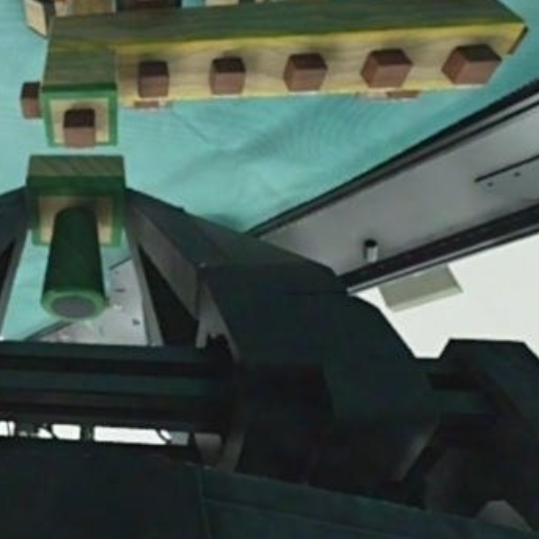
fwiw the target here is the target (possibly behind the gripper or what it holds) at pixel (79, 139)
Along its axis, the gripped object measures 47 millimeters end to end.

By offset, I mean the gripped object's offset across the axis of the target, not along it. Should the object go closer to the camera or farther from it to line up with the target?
Farther
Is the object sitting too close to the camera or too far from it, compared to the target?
Too close
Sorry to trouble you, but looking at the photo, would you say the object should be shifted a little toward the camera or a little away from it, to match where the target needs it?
away
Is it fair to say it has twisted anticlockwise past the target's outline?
No
